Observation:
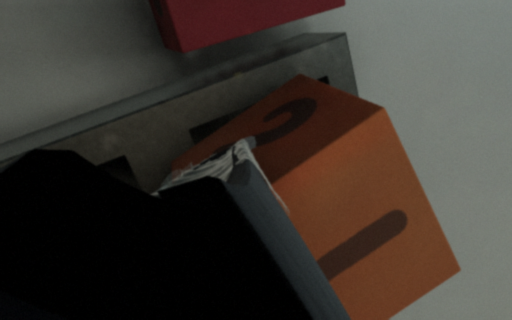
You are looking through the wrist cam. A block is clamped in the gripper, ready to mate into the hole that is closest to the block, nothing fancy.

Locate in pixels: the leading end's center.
(275, 175)
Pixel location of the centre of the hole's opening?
(281, 169)
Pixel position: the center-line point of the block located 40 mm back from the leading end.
(318, 239)
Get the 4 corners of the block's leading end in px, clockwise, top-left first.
(170, 161), (300, 72), (365, 187), (254, 262)
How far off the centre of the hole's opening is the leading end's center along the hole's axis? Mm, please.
6.3 mm
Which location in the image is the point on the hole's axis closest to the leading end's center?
(287, 174)
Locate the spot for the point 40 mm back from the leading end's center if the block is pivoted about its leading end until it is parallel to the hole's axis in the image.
(332, 230)
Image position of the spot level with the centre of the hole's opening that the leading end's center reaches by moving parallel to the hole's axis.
(269, 169)
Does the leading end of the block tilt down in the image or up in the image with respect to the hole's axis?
Up
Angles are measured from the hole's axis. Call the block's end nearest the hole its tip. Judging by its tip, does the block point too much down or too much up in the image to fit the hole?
up
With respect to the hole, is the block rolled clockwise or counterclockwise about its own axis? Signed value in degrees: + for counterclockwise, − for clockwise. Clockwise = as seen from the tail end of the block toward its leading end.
15
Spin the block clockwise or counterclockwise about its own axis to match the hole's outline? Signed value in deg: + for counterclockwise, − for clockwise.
-15
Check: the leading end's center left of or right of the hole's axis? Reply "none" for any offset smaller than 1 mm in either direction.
Left
